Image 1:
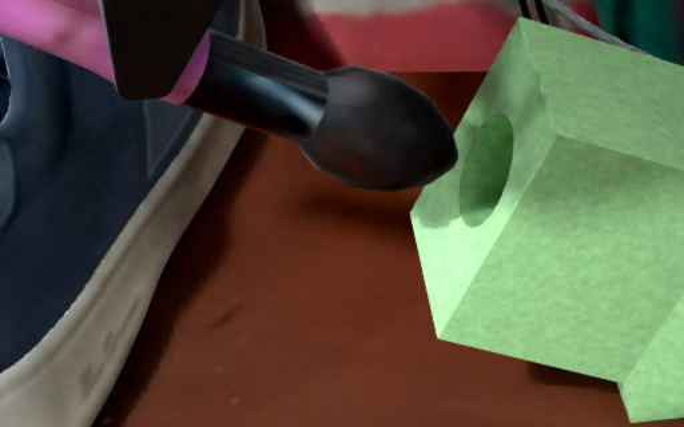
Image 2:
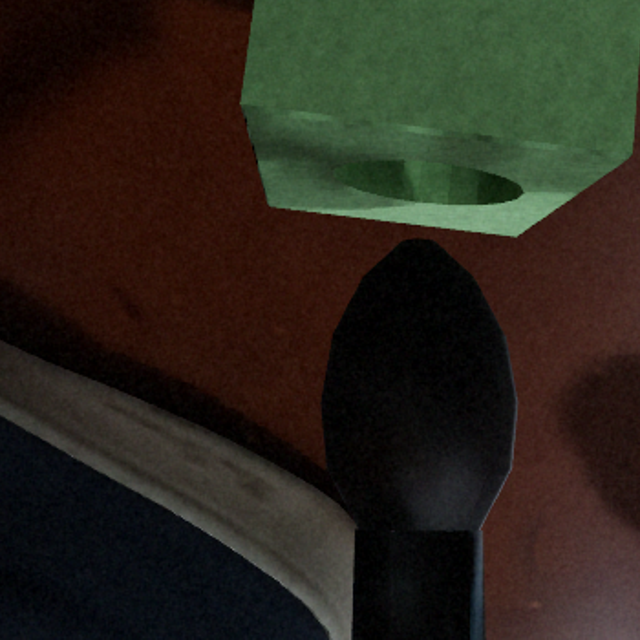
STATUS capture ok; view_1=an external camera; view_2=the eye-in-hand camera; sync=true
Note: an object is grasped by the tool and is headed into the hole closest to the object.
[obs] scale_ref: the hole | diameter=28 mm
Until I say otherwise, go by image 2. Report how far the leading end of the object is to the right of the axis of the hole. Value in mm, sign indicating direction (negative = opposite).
-0.4
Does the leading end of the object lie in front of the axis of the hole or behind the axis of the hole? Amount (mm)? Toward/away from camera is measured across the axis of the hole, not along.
In front, 0.1 mm
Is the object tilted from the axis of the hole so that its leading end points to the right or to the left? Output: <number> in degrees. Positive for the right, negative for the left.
-5.9
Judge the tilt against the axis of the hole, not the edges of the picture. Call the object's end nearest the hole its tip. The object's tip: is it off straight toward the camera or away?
Away, by 7.6°.
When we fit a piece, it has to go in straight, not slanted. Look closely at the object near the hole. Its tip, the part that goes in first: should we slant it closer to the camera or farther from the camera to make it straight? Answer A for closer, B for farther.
A
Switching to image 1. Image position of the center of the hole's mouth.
(485, 169)
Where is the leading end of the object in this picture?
(451, 159)
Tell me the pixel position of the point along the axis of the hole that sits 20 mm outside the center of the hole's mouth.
(408, 148)
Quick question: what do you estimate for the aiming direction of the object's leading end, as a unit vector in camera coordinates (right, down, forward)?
[0.84, 0.28, 0.47]
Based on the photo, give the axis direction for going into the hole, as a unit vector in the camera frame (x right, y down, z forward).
[0.91, 0.24, 0.33]
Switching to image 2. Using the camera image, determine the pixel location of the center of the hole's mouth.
(427, 184)
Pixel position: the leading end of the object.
(418, 243)
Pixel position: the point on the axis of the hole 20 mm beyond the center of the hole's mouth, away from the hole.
(413, 321)
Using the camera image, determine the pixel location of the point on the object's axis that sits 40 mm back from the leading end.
(418, 533)
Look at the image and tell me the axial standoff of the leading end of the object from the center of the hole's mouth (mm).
8.8 mm
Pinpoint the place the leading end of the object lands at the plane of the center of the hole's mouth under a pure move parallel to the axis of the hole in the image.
(424, 184)
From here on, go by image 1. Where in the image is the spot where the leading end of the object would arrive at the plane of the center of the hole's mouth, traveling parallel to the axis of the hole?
(485, 168)
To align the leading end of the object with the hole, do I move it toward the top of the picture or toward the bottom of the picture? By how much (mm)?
Down, 0.3 mm
